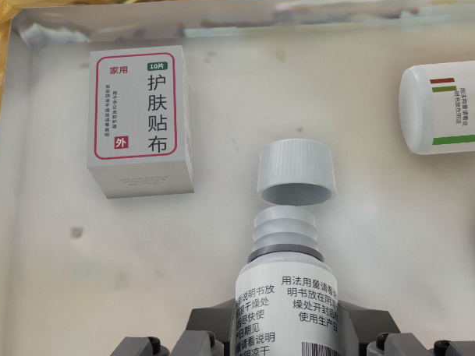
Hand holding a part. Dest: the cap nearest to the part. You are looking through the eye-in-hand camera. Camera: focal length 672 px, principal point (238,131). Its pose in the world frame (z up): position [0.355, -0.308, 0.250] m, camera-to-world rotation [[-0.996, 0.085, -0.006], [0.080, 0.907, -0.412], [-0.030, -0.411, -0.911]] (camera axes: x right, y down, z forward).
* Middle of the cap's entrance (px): (296,195)
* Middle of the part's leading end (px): (284,221)
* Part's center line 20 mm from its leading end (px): (285,273)
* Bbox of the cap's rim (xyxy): [261, 183, 332, 206]
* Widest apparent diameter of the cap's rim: 71 px
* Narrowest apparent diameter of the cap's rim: 23 px
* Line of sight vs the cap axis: 71.2 deg
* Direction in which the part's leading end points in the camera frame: [0.02, -0.79, 0.62]
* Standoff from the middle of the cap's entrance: 9.7 mm
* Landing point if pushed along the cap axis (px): (284,195)
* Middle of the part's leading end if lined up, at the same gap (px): (296,221)
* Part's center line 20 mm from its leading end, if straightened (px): (285,277)
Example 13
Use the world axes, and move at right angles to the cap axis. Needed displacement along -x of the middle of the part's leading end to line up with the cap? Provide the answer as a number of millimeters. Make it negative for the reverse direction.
+4.4
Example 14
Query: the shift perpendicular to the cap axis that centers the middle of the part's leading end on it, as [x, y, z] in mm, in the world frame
[-4.4, 0.4, 0.2]
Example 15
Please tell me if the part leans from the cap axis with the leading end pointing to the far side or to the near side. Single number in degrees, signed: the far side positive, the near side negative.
+13.9
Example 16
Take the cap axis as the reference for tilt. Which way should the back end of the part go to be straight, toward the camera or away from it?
Away from the camera, by 13.9°.
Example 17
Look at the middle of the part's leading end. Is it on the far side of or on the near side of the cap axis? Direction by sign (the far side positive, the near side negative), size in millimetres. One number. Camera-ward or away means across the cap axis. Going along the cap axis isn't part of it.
0.0
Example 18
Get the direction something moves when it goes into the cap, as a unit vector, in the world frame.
[-0.10, -1.00, 0.00]
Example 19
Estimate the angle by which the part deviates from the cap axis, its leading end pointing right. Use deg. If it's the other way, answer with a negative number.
-0.9
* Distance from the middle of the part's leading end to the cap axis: 4.4 mm
